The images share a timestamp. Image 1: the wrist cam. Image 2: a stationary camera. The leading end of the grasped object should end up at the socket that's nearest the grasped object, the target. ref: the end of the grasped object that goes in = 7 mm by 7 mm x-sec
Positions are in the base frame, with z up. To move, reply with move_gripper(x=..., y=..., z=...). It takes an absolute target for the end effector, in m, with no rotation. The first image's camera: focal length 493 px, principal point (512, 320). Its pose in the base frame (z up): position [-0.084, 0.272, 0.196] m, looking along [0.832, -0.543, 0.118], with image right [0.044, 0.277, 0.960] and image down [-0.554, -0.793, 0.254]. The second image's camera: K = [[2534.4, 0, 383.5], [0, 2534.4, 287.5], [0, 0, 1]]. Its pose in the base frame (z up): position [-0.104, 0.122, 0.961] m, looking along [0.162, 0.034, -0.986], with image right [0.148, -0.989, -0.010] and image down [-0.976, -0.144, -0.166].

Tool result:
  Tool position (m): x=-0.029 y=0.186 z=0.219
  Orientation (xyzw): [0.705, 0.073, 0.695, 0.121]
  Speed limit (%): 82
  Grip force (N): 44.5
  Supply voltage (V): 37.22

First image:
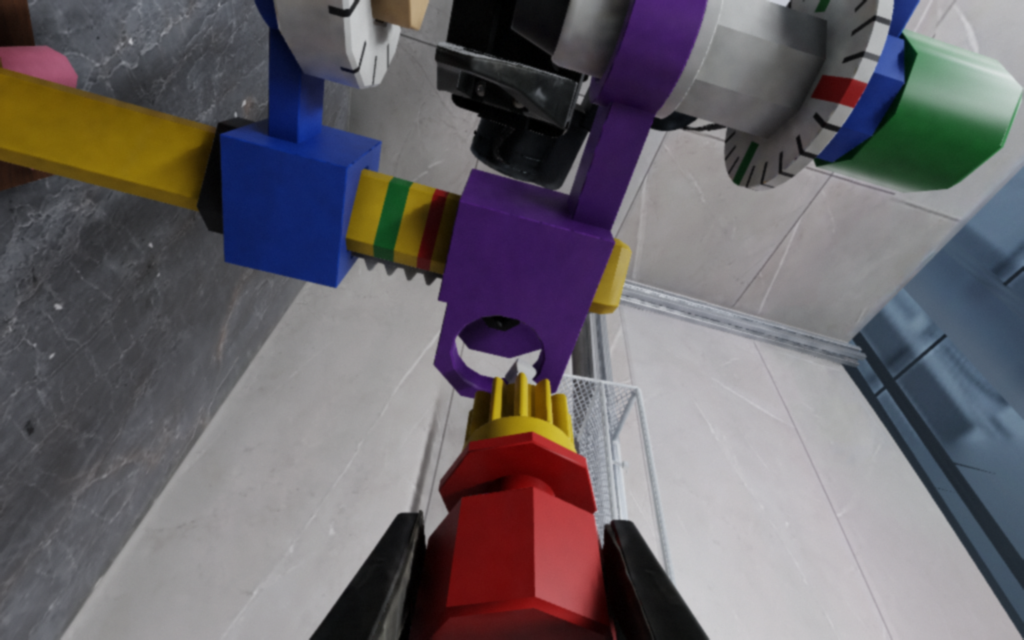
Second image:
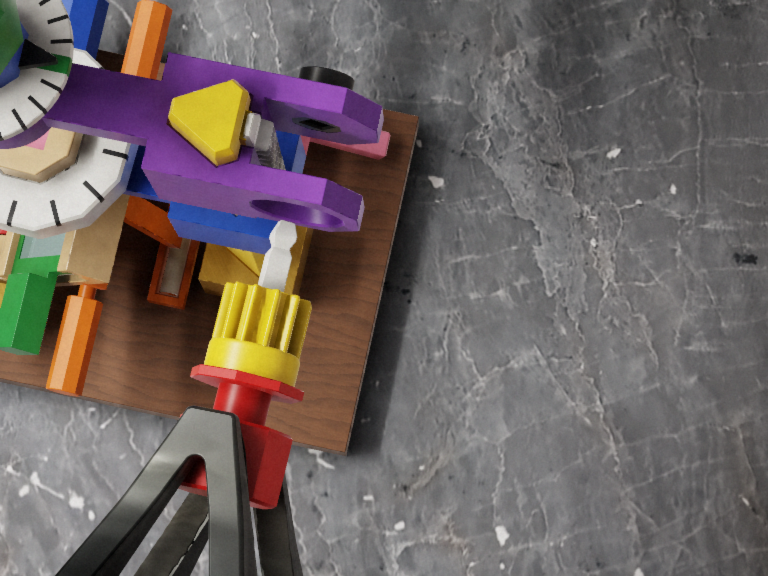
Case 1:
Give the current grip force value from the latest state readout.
44.5 N

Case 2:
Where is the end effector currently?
x=-0.029 y=0.186 z=0.219
